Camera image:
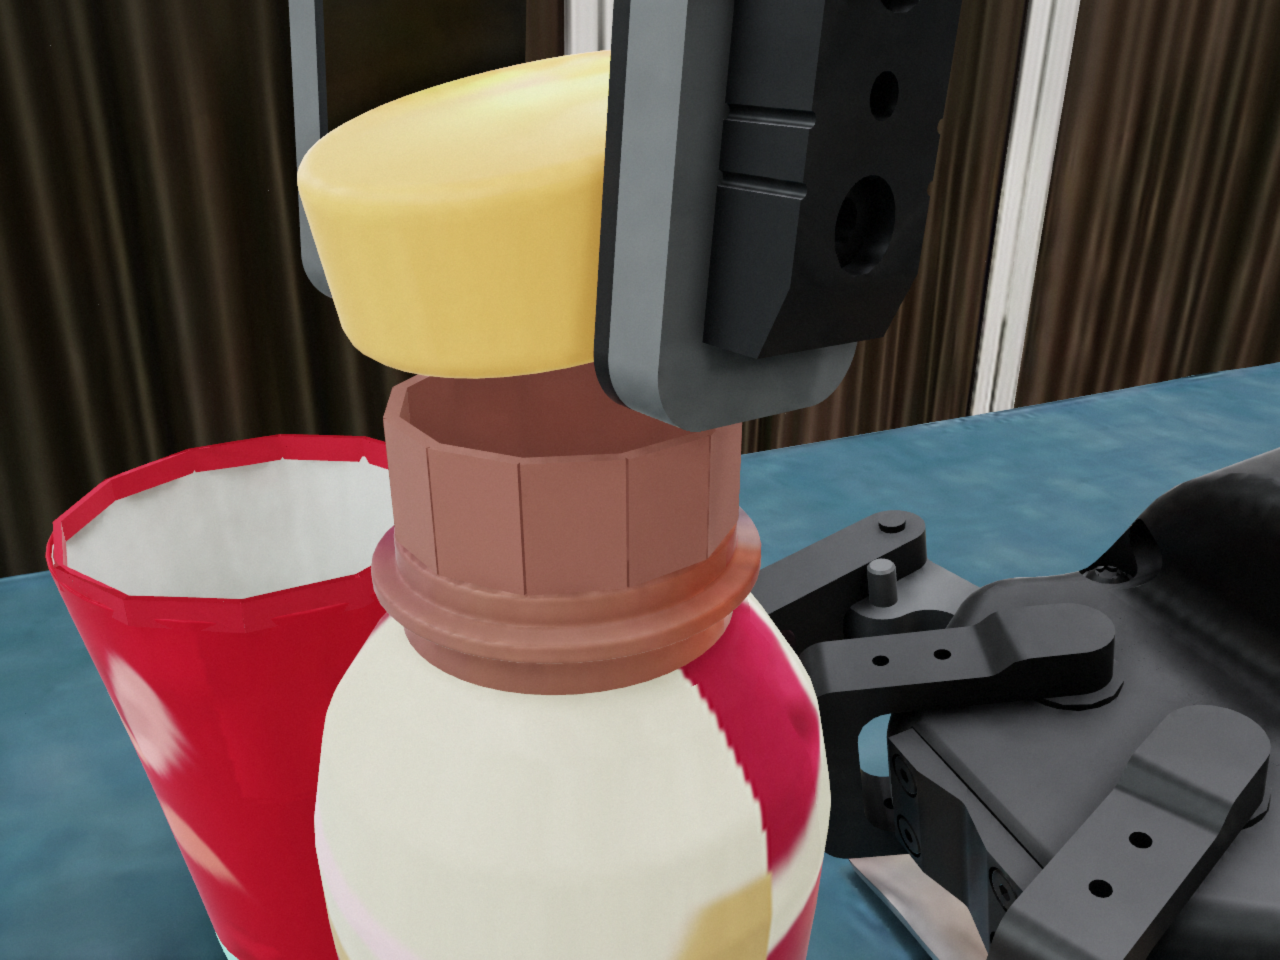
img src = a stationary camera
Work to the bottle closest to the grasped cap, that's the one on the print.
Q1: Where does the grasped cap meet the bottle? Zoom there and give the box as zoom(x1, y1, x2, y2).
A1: zoom(280, 0, 860, 580)
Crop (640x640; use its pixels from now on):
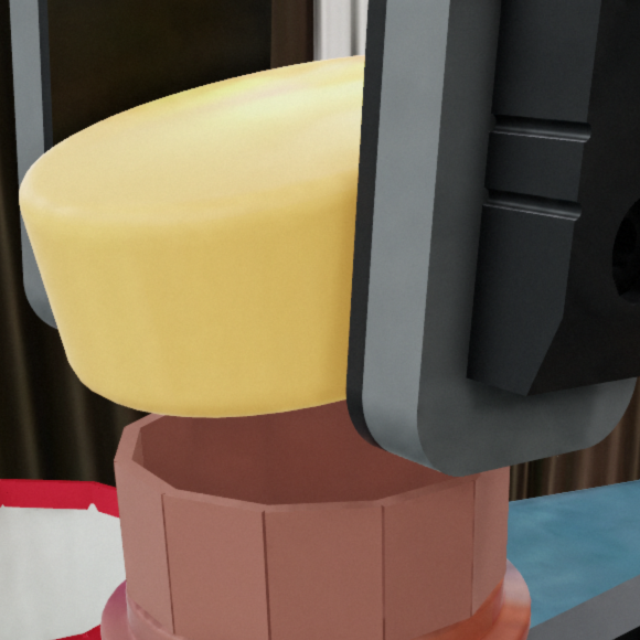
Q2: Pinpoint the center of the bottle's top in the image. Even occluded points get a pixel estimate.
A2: (314, 433)
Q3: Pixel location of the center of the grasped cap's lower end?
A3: (304, 320)
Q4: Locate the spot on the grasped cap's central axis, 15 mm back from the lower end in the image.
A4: (264, 134)
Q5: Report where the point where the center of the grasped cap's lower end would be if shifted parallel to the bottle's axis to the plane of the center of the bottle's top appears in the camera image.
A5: (307, 432)
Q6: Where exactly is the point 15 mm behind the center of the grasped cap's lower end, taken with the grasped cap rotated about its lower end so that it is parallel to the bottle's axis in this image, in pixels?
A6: (300, 127)
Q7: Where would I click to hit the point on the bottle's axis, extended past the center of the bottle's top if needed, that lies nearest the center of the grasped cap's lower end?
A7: (312, 321)
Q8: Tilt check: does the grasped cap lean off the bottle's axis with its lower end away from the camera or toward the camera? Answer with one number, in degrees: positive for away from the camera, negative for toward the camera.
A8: 7
